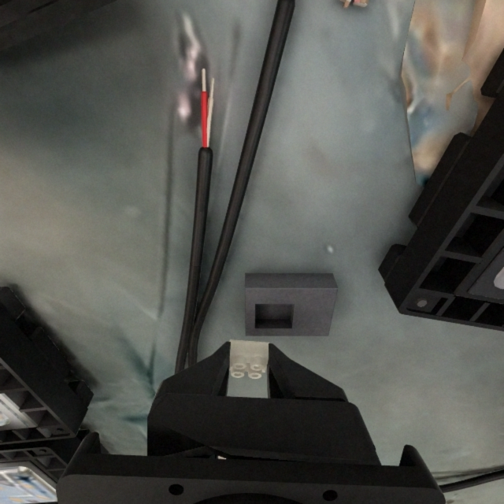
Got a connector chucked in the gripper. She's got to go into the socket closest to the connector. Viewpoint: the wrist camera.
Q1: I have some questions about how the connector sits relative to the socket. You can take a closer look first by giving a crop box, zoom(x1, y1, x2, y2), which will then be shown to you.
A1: zoom(200, 290, 340, 430)
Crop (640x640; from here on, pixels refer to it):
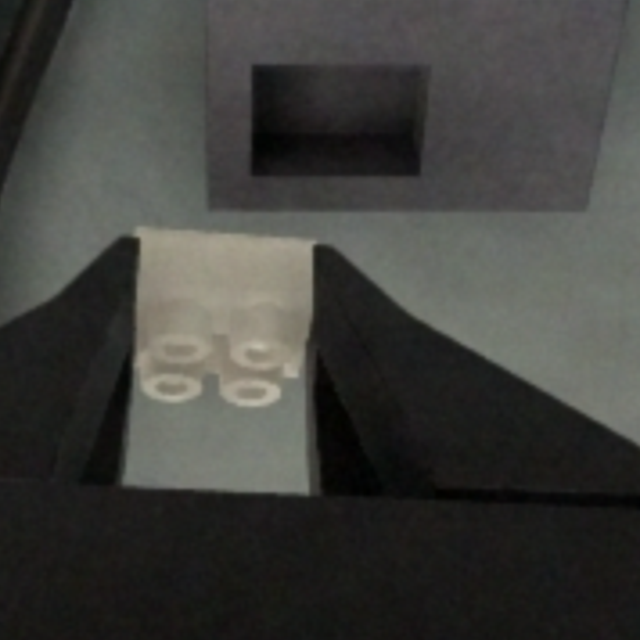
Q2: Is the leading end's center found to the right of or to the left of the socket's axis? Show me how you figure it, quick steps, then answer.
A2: Leading end at (218,267), socket at (338,122)
Gap along the axis ≈ 18.8 mm
Pushed straight in, it lands at (219,163)
Its miss has a component of 119.3 px left
Scale that way ≈ 6.91 px/mm
Offset = 119.3 / 6.91 = 17.3 mm
So: Left
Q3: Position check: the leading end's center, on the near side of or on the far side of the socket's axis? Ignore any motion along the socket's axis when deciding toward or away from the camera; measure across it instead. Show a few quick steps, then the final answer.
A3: Leading end at (218,267), socket at (338,122)
Gap along the axis ≈ 18.8 mm
Pushed straight in, it lands at (219,163)
Its miss has a component of 37.8 px to the far side
Scale that way ≈ 4.92 px/mm
Offset = 37.8 / 4.92 = 7.7 mm
So: Far side
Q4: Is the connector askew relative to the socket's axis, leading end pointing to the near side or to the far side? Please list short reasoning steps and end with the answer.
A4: If it were straight, the connector would be seen about 51° from end-on
It's seen about 61° from end-on
Its back end leans 61 - 51 = 10° to the far side, so its leading end points to the near side
So: Near side
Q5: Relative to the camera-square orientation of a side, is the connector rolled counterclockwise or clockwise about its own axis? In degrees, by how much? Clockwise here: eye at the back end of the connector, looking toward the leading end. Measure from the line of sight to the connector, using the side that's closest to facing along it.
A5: Clockwise, 6°
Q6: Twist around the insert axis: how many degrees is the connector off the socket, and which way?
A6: 7°, clockwise
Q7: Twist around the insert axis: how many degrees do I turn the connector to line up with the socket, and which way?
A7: 7°, counterclockwise
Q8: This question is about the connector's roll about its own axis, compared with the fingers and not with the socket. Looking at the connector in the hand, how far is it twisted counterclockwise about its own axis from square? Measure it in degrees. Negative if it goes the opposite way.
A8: -4
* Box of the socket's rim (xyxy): [250, 64, 431, 177]
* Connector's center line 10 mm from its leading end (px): (216,338)
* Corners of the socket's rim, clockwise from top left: (251,64), (431,65), (419,177), (250,176)
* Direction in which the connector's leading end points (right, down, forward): [0.01, -0.69, 0.73]
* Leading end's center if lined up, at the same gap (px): (346,225)
